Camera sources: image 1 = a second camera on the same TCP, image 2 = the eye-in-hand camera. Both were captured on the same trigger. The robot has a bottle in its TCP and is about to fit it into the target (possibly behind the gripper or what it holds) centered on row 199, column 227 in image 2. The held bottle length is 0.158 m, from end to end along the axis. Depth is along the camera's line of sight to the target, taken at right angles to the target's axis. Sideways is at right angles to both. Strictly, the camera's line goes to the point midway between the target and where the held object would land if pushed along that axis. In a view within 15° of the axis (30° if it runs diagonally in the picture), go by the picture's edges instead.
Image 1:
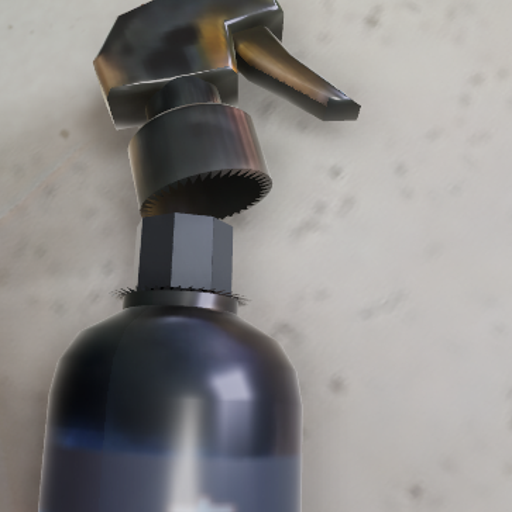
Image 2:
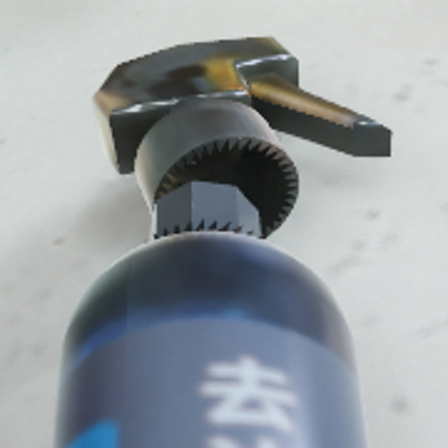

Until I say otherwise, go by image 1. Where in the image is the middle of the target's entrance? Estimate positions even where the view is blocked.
(207,201)

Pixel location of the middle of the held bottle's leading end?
(184,227)

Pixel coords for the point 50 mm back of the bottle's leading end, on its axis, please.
(172,459)

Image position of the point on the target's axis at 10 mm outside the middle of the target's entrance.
(217,242)

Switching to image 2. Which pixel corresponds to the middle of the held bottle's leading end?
(204,220)

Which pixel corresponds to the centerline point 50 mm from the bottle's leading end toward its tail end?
(209,427)

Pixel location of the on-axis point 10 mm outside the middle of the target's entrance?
(242,228)

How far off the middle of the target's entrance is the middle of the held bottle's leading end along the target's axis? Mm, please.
5.0 mm

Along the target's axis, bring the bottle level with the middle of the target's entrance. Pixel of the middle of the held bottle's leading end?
(197,205)

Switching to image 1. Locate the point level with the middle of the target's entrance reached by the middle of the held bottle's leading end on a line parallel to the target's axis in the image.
(179,206)

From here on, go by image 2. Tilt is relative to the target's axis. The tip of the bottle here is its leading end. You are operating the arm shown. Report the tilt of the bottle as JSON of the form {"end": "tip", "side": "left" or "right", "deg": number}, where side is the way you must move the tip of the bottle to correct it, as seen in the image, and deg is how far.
{"end": "tip", "side": "left", "deg": 15}

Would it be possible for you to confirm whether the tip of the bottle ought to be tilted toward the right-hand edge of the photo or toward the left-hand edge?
It ought to be tilted toward the left-hand edge.

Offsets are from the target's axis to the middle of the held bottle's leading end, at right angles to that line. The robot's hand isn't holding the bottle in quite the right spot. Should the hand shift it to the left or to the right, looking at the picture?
It should shift it to the right.

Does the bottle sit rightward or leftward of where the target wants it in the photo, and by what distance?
Leftward, 5.9 mm
